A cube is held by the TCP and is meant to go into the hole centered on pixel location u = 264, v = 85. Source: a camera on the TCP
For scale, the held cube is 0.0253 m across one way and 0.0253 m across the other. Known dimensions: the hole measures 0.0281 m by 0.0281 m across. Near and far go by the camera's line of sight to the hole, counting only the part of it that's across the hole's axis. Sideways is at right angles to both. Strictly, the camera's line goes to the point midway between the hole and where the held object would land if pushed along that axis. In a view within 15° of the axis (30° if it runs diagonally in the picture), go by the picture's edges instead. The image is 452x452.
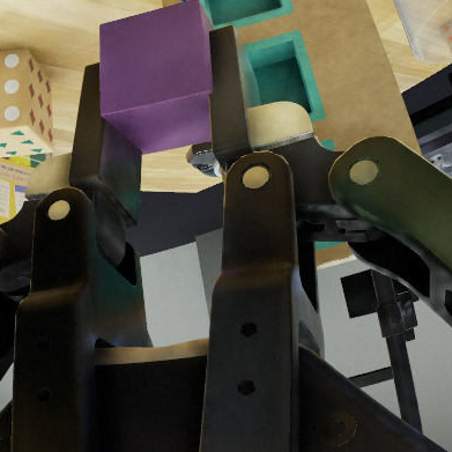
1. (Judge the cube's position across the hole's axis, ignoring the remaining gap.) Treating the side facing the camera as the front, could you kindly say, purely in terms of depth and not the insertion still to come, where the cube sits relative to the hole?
In front of it
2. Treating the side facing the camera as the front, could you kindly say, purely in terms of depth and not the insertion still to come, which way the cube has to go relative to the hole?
Toward the back
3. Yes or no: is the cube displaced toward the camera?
Yes
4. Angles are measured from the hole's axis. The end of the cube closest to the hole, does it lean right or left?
It leans right.
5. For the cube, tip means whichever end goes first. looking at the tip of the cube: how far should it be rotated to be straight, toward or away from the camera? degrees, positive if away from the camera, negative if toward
+7.1°
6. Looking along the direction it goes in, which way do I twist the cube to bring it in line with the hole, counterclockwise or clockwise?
Twist it 1.5° counterclockwise.
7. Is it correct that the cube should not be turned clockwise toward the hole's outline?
Yes
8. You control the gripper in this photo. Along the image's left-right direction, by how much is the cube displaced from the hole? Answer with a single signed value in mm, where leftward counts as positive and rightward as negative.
+22.9 mm
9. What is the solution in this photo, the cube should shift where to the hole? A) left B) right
B
